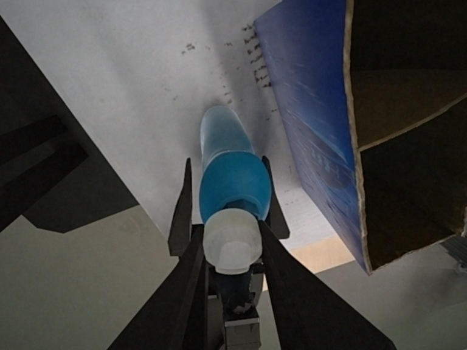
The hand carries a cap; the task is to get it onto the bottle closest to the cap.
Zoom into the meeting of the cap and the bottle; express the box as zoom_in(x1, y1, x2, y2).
zoom_in(170, 170, 290, 290)
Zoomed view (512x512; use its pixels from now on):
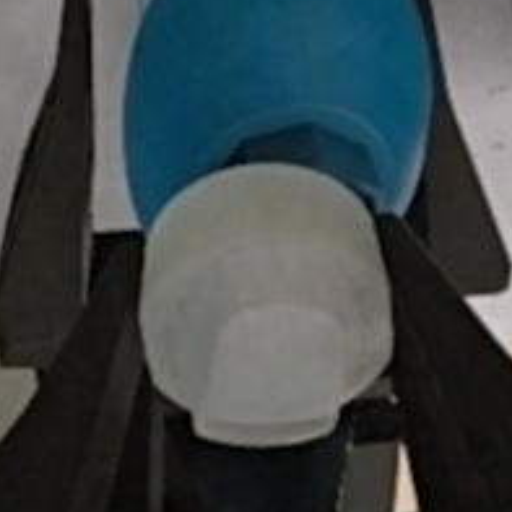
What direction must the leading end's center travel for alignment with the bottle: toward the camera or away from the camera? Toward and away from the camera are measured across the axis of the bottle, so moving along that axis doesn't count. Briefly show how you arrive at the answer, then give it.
Leading end at (262, 257), bottle at (304, 240)
Gap along the axis ≈ 4.2 mm
Pushed straight on, it lands at (259, 236)
Its miss has a component of 13.6 px toward the camera
Scale that way ≈ 5.38 px/mm
Offset = 13.6 / 5.38 = 2.5 mm
Answer: Away
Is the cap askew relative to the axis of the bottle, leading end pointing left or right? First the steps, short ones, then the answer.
Leading end at (262, 257)
20 mm back along its center line: (272, 378)
If it were straight, that would be at (283, 376)
The difference has a component of 11.0 px left
At about 8.55 px/mm, that's 11.0 / 8.55 = 1.3 mm
Its tail end leans asin(1.3 / 20) = 4° that way, so its leading end points right
Answer: Right
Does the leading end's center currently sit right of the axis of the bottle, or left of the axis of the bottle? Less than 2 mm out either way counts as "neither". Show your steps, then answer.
Leading end at (262, 257), bottle at (304, 240)
Gap along the axis ≈ 4.2 mm
Pushed straight on, it lands at (259, 236)
Its miss has a component of 43.8 px left
Scale that way ≈ 7.1 px/mm
Offset = 43.8 / 7.1 = 6.2 mm
Answer: Left
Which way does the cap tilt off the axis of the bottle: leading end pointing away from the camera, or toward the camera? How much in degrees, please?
0°
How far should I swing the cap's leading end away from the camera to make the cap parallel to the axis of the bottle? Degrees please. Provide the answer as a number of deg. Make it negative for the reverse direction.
0
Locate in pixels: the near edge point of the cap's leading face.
(243, 166)
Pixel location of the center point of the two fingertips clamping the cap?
(262, 258)
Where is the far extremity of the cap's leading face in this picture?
(280, 337)
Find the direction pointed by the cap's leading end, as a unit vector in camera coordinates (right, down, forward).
[-0.06, -0.49, 0.87]
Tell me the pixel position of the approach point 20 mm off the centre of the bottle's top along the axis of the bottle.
(330, 351)
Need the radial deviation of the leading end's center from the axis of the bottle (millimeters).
6.7 mm
